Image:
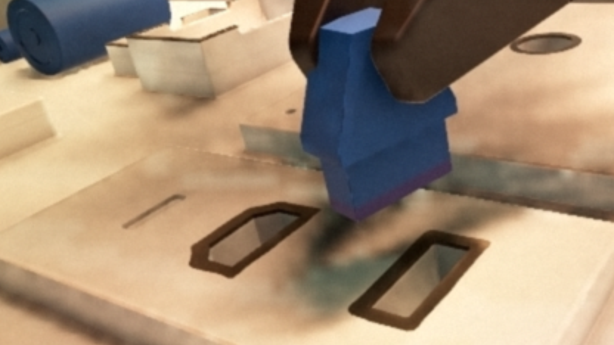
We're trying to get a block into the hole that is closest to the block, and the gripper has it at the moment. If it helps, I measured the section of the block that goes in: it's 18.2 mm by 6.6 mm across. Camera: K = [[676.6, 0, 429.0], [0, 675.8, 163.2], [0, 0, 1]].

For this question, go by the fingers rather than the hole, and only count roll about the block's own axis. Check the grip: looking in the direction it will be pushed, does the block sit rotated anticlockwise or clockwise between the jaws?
It sits rotated clockwise between the jaws.

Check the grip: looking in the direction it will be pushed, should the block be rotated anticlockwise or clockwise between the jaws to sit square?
It should be rotated anticlockwise between the jaws.

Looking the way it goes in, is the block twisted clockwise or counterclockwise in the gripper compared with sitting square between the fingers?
It's twisted clockwise in the gripper.

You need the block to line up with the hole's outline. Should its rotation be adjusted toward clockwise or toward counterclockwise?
It should be adjusted toward counterclockwise.

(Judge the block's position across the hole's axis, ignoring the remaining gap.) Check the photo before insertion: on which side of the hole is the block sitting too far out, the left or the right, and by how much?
The left, 2.1 mm

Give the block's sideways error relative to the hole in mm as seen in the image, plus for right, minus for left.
-2.1 mm

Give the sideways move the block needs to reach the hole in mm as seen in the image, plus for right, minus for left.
+2.1 mm

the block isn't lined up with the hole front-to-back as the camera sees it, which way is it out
back, away from the camera
